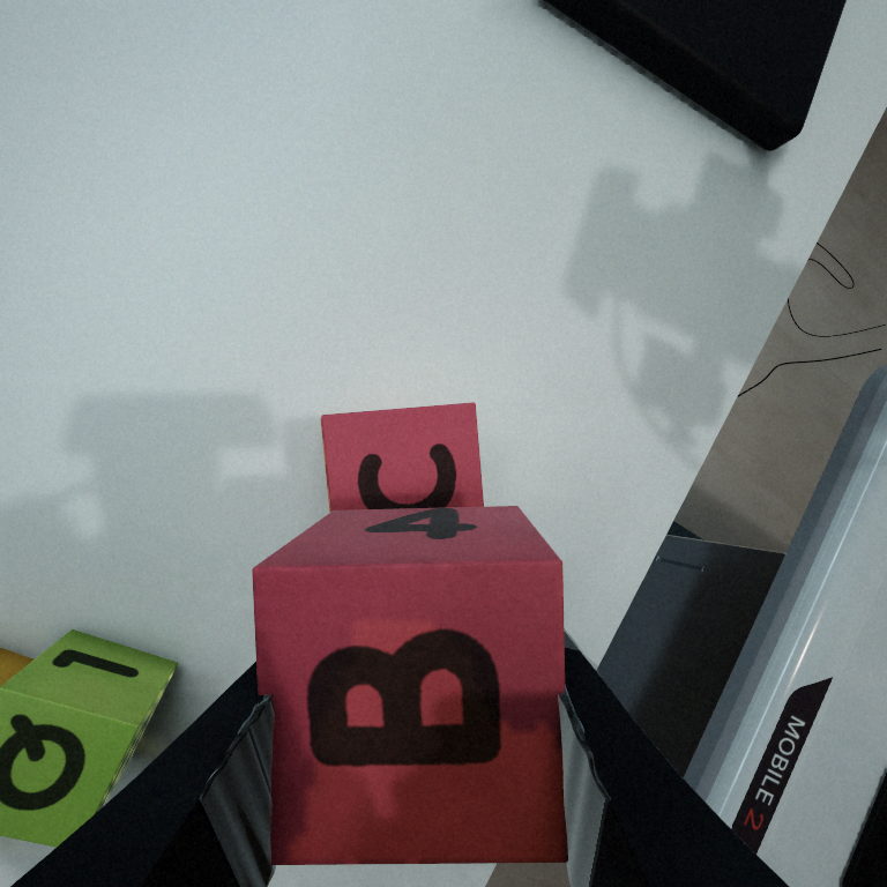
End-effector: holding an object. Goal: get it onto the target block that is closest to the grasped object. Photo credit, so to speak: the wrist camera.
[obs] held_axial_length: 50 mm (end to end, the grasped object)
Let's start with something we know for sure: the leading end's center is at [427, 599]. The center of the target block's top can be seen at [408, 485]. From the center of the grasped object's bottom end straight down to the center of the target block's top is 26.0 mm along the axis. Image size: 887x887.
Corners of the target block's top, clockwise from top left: [320, 414], [476, 401], [488, 550], [337, 575]
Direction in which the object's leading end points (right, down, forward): [0.02, -0.04, 1.00]
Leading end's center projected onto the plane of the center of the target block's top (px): [411, 570]
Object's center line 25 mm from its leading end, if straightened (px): [452, 641]
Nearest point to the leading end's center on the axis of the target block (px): [425, 498]

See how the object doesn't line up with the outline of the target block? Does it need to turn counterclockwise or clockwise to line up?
counterclockwise

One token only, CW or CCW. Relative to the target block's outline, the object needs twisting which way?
CCW

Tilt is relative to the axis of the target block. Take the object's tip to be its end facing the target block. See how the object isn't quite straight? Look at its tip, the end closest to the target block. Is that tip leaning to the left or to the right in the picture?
Right

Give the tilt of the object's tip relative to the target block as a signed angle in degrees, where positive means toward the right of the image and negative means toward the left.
+15°

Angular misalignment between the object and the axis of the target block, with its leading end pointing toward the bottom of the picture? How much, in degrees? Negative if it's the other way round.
0

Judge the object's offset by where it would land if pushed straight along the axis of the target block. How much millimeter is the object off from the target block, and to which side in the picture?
0.7 mm to the right

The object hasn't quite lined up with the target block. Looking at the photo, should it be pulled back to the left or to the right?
It should be pulled back to the left.

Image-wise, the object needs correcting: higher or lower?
Higher
